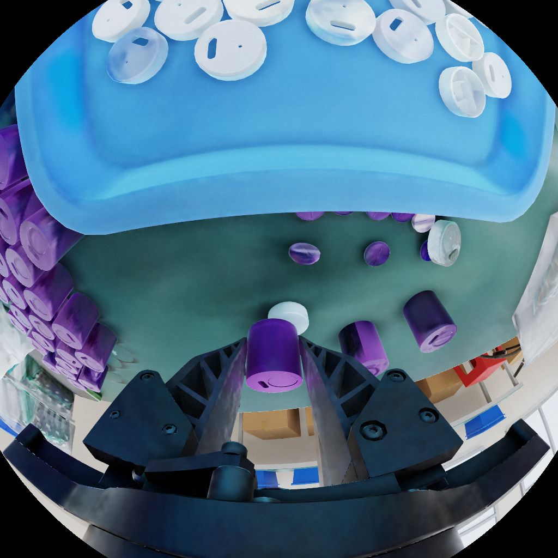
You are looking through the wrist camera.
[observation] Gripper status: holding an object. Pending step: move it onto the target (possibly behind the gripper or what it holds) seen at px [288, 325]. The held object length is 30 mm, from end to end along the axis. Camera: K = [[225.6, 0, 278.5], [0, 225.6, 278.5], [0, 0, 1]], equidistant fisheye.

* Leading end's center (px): [272, 333]
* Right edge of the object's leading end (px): [297, 332]
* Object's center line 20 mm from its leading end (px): [273, 365]
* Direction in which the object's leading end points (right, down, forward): [-0.04, -0.65, 0.76]
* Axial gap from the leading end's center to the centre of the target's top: 3.1 mm
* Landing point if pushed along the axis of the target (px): [272, 329]
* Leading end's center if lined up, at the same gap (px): [289, 330]
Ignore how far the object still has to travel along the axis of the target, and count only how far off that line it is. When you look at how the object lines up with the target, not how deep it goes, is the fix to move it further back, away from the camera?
No
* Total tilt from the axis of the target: 2°
